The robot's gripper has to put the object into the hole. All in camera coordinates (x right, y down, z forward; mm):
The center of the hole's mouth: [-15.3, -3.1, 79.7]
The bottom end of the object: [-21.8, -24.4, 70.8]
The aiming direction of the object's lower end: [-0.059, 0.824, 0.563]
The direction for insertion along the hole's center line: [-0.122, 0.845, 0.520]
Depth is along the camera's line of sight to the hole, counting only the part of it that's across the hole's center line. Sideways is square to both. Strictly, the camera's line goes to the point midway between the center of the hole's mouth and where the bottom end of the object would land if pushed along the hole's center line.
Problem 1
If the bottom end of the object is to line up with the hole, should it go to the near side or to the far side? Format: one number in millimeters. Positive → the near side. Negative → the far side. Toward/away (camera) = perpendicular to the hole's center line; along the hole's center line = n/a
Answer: 5.4
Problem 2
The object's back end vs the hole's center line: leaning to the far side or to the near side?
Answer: Near side
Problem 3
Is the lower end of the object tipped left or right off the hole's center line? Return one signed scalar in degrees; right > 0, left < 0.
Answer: 4
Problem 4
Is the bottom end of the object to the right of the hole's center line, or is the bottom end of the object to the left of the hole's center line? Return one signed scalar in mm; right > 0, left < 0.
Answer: -8.3
